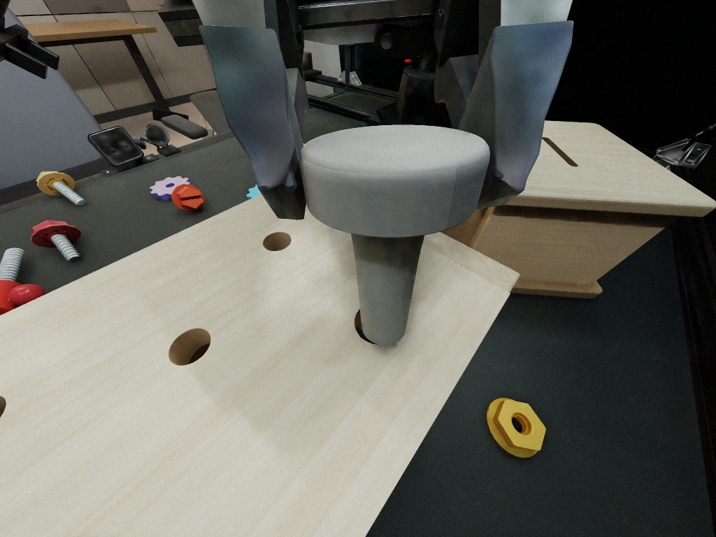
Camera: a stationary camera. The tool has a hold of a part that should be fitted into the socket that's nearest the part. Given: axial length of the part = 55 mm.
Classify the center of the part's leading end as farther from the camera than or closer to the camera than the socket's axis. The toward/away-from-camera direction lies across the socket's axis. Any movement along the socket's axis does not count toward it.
closer
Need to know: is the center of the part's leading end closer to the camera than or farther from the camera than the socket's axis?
closer
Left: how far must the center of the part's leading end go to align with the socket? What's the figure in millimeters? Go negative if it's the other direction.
2.3
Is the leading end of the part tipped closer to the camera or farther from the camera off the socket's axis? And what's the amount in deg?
closer, 9 degrees
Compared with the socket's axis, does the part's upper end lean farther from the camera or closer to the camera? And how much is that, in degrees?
farther, 9 degrees
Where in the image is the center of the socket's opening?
[377, 322]
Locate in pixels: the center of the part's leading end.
[383, 326]
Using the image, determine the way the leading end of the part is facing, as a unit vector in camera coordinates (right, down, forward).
[0.04, 0.77, 0.64]
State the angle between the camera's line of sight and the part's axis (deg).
36 degrees
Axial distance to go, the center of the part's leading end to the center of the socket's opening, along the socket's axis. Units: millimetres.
2.7 mm
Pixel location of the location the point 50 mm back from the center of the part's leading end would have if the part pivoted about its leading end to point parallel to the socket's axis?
[413, 191]
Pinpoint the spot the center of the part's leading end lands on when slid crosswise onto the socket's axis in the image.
[378, 318]
